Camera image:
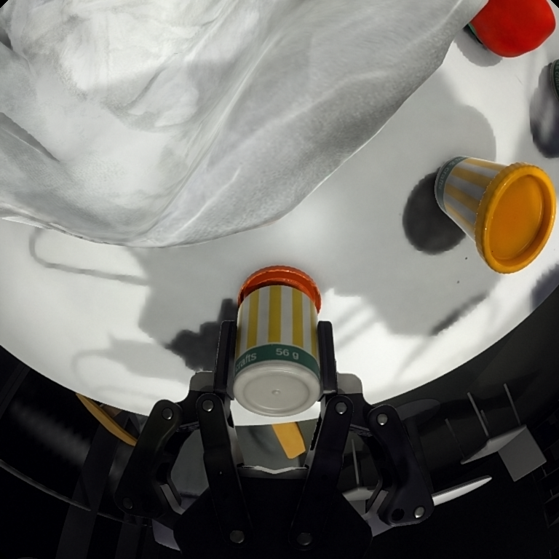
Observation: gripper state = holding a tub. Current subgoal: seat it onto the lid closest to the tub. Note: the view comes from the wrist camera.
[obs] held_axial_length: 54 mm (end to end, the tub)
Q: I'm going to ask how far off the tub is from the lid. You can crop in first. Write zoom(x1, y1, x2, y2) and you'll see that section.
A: zoom(190, 270, 370, 450)
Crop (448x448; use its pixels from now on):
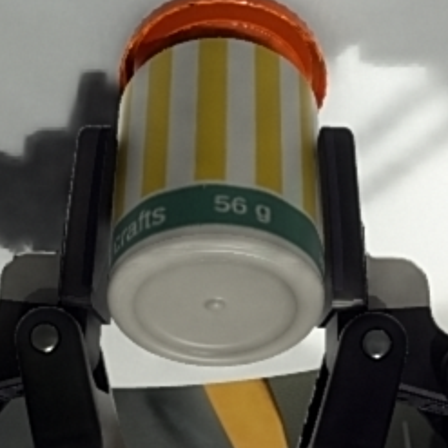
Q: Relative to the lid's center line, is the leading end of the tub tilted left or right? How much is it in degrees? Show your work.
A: Leading end at (218,123)
50 mm back along its center line: (215,295)
If it were straight, that would be at (213,307)
The difference has a component of 1.5 px right
At about 5.67 px/mm, that's 1.5 / 5.67 = 0.3 mm
Its back end leans asin(0.3 / 50) = 0° that way
So: 0°
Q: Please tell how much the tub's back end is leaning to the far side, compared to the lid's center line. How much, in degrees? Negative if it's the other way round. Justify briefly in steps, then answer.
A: Leading end at (218,123)
50 mm back along its center line: (215,295)
If it were straight, that would be at (213,307)
The difference has a component of 11.4 px to the near side
At about 2.98 px/mm, that's 11.4 / 2.98 = 3.8 mm
Its back end leans asin(3.8 / 50) = 4° that way, so its leading end points to the far side
So: -4
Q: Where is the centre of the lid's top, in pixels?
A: (222,92)
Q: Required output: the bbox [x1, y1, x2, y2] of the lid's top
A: [136, 19, 308, 153]
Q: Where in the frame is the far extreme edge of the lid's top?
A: (221,153)
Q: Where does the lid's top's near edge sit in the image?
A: (224,19)
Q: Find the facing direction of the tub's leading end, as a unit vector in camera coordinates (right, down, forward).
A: [0.01, -0.48, 0.87]
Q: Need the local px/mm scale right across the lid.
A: 4.1
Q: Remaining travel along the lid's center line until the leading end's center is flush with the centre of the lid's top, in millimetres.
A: 11.4 mm
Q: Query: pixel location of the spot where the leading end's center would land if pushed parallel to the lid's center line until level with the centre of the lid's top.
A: (219,92)
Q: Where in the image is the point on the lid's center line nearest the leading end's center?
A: (222,123)
